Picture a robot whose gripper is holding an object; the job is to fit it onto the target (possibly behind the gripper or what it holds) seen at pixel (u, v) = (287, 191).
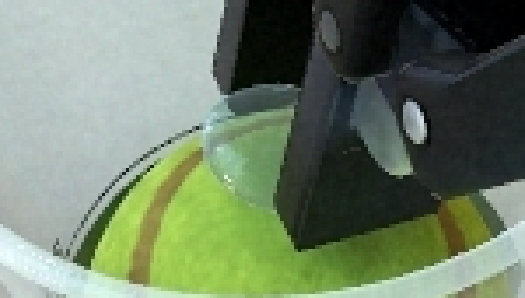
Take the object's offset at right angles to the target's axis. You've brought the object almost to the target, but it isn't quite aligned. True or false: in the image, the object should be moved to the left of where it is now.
False
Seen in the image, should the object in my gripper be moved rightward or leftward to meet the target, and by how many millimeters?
Rightward, 2 mm
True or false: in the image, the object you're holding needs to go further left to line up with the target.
False
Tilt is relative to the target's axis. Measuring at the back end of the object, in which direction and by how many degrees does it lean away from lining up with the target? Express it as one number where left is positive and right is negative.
-17°
